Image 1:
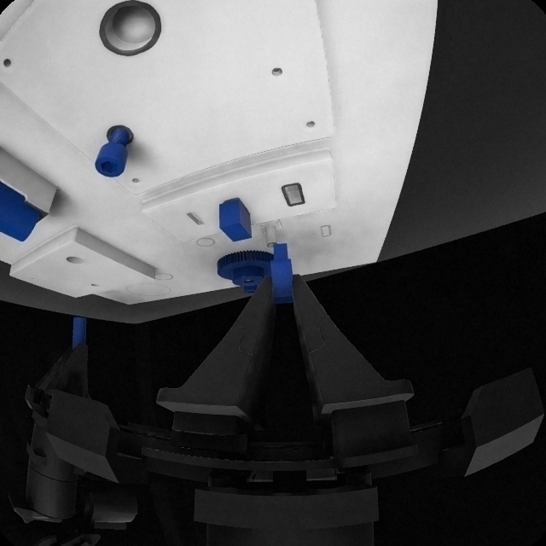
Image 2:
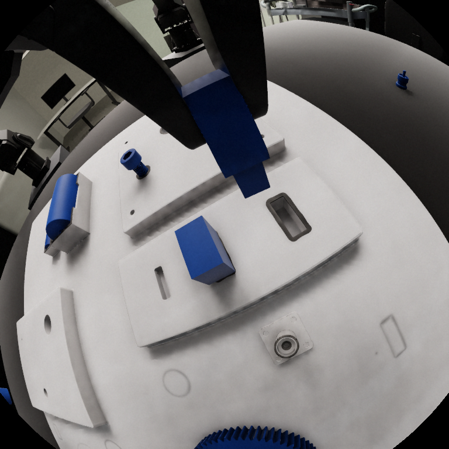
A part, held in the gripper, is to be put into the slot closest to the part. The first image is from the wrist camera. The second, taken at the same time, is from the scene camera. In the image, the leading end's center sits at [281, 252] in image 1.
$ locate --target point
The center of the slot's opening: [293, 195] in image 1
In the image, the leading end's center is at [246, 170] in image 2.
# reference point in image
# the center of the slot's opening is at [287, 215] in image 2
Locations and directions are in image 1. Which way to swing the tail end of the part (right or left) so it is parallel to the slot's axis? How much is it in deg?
3 degrees right
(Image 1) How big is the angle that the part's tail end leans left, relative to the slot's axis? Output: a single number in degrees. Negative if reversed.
3
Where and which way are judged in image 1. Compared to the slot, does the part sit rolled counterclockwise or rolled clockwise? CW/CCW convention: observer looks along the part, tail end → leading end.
Clockwise
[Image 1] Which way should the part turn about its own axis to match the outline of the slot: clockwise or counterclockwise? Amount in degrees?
8 degrees counterclockwise
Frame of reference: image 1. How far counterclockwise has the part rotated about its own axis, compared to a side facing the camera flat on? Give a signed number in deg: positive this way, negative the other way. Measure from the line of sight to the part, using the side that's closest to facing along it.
3
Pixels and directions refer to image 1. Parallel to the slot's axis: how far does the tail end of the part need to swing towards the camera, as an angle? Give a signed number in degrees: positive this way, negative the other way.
-7
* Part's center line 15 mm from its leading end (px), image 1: [283, 278]
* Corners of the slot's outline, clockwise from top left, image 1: [284, 187], [297, 184], [302, 202], [290, 205]
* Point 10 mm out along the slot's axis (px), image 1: [296, 209]
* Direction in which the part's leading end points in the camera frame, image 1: [-0.03, -0.90, 0.43]
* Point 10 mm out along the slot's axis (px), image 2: [287, 203]
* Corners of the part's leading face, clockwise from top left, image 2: [226, 157], [246, 148], [270, 187], [245, 198]
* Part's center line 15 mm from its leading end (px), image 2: [225, 125]
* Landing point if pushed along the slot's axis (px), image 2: [262, 224]
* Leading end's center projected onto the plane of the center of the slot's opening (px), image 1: [274, 197]
